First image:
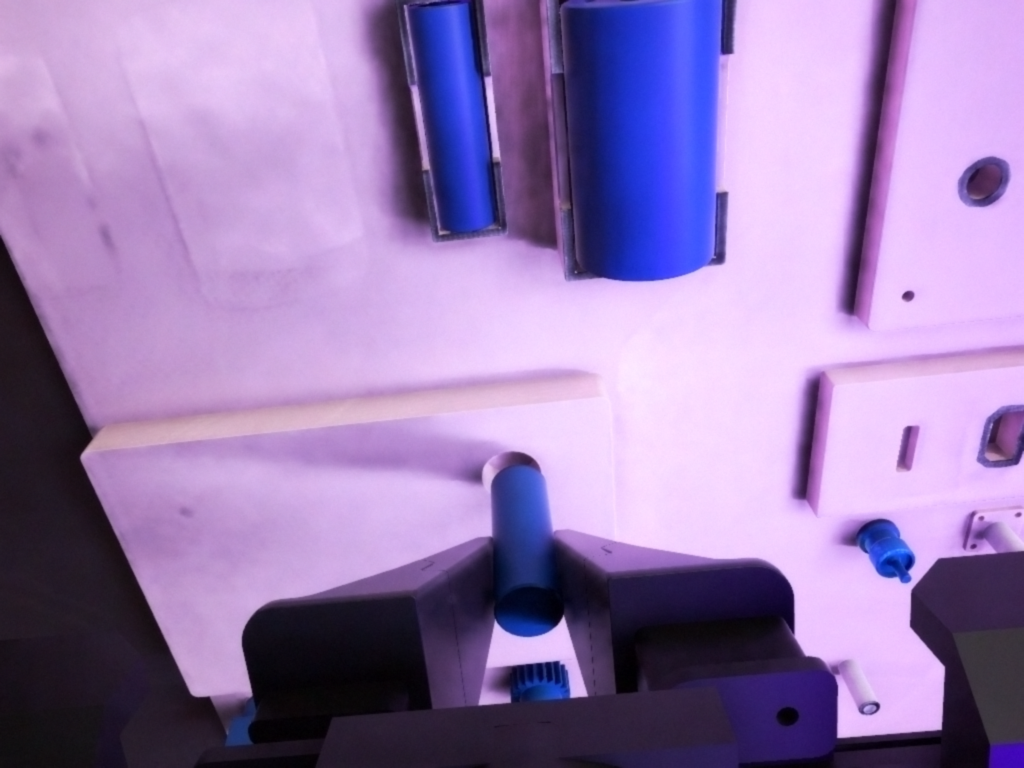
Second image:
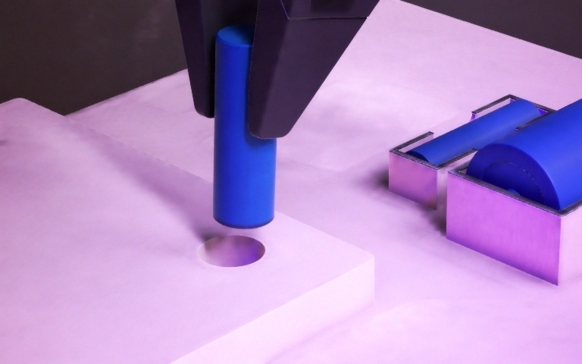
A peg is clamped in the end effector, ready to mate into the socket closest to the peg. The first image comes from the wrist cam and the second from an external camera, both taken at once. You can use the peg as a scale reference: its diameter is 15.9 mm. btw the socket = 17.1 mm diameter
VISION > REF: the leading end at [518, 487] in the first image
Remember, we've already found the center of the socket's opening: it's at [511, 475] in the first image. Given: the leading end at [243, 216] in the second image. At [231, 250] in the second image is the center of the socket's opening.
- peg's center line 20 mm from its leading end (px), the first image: [522, 531]
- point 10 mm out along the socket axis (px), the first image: [513, 497]
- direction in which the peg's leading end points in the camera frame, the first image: [-0.04, -0.45, 0.89]
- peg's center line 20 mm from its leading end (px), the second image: [245, 145]
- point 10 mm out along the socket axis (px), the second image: [230, 216]
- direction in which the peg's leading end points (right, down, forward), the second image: [-0.03, 0.91, 0.40]
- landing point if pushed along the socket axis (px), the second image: [244, 249]
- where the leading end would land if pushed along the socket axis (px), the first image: [517, 467]

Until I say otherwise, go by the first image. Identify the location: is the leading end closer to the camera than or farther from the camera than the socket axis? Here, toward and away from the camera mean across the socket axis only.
closer

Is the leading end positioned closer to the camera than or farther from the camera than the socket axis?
closer

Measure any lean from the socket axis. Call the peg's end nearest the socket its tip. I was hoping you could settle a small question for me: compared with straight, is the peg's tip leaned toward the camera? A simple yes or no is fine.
No

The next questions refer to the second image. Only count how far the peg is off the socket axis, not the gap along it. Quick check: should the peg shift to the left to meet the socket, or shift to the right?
It should shift to the left.
